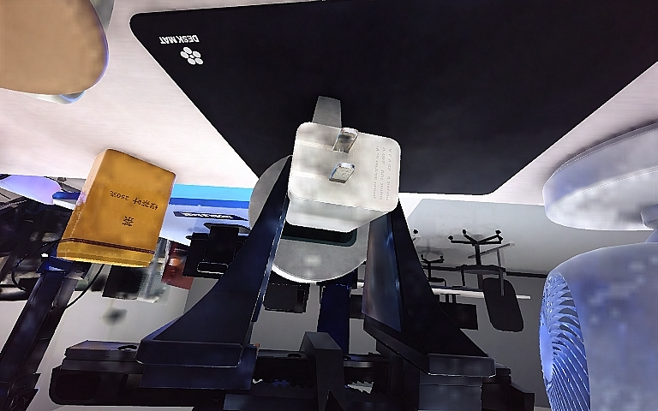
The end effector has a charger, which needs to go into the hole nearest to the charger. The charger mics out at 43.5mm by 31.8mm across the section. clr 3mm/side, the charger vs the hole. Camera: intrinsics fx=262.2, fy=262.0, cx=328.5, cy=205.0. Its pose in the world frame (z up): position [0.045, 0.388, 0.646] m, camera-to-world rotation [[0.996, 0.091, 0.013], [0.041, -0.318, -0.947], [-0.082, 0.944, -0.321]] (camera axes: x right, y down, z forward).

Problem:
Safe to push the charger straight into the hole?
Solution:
No. Swing the charger's rear end 2° right and 5° up in the image, pivoting on its leading end. Move the charger 2 mm down in the image. Then guide it straight in.

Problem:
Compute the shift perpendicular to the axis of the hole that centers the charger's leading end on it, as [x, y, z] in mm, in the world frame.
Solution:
[-1.1, 0.2, 2.6]

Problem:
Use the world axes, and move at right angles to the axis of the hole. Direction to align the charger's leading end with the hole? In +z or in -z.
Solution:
+z

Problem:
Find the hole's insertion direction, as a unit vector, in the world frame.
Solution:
[-0.17, -0.98, 0.00]

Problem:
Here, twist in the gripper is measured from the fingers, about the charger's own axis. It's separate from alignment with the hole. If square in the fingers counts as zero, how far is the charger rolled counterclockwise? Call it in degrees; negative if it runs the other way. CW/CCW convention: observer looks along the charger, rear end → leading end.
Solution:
0

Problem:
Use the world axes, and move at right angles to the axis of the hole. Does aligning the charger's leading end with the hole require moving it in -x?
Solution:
Yes
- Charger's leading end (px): (322, 204)
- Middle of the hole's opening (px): (318, 211)
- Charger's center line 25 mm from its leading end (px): (329, 193)
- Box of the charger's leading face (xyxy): [284, 174, 357, 233]
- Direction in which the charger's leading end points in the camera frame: [-0.17, 0.22, 0.96]
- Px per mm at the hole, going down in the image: 1.5
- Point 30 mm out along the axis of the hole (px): (327, 196)
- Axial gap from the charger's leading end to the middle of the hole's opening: 8 mm
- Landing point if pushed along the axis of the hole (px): (320, 207)
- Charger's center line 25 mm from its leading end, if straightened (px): (331, 190)
